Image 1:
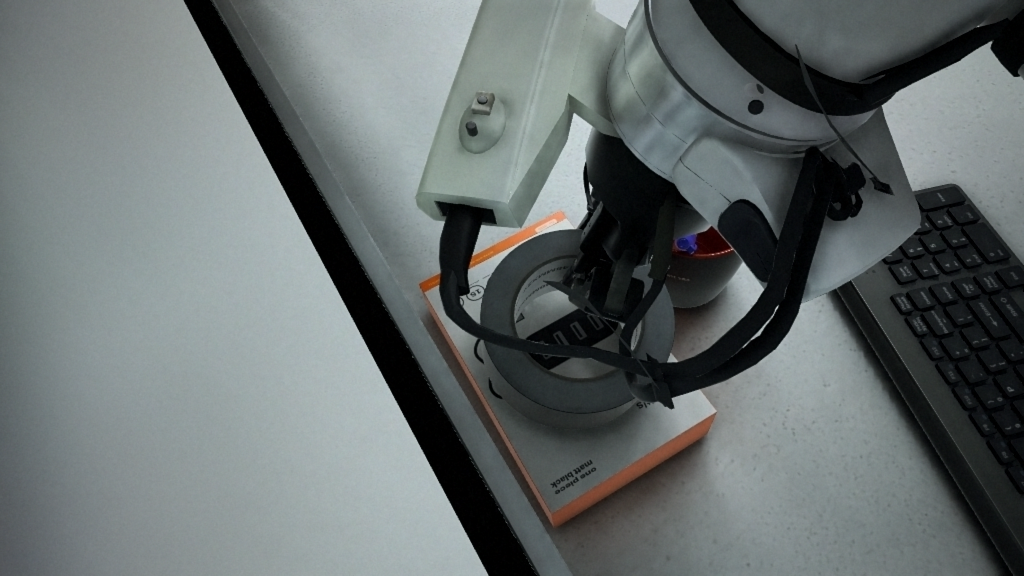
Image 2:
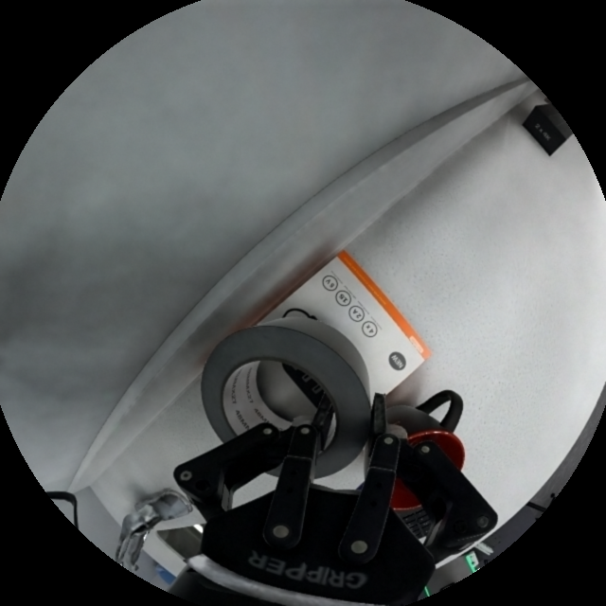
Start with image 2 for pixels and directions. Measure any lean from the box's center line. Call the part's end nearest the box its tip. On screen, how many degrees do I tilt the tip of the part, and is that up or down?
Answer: 8°, down
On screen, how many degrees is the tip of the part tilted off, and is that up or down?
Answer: 8°, up
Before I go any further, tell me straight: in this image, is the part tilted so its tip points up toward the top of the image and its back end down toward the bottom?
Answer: Yes
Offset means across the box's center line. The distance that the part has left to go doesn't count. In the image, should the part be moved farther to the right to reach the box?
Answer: Yes
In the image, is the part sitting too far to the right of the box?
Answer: No
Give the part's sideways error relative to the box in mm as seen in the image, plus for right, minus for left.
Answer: -5.5 mm
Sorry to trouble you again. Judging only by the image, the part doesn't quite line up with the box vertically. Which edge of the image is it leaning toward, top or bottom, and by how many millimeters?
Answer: Bottom, 9.3 mm
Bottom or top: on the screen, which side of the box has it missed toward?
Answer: bottom
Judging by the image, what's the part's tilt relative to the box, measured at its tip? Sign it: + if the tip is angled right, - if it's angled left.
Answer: 6°
